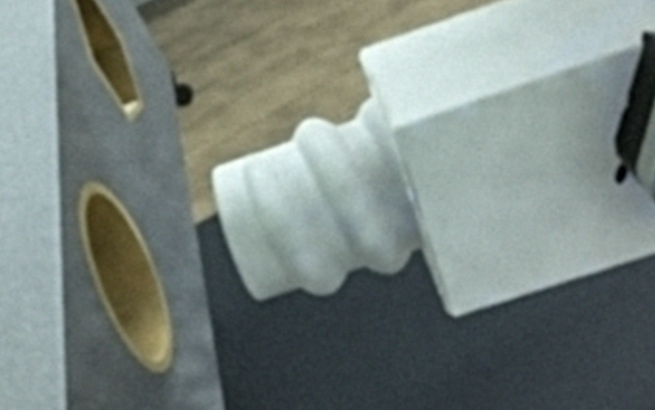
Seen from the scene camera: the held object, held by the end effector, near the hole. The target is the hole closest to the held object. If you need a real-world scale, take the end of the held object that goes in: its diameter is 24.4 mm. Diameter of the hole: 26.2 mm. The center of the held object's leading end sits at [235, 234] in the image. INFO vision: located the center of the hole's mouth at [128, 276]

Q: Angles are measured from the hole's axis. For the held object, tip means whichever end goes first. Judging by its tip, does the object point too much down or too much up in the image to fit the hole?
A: up
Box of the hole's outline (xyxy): [85, 192, 167, 360]
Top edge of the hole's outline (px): [95, 192]
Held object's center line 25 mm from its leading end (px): [401, 179]
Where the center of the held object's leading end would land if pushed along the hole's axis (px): [129, 275]
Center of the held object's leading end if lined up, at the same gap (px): [234, 235]
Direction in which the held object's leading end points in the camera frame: [-0.94, 0.31, 0.10]
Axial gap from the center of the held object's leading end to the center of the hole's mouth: 17 mm
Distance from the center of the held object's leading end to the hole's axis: 1 mm
